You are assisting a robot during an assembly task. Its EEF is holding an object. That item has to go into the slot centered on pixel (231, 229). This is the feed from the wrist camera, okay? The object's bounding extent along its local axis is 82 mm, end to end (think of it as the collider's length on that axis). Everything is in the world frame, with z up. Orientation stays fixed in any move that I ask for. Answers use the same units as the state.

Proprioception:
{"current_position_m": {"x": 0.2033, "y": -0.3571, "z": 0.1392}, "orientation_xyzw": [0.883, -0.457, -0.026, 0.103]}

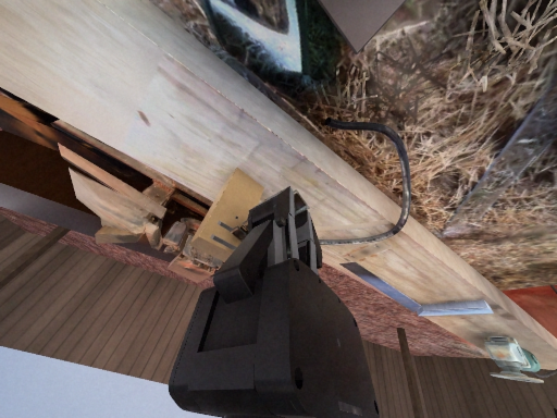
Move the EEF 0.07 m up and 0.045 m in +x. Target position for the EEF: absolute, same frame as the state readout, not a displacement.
{"x": 0.2483, "y": -0.3571, "z": 0.2092}
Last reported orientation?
[0.883, -0.457, -0.026, 0.103]
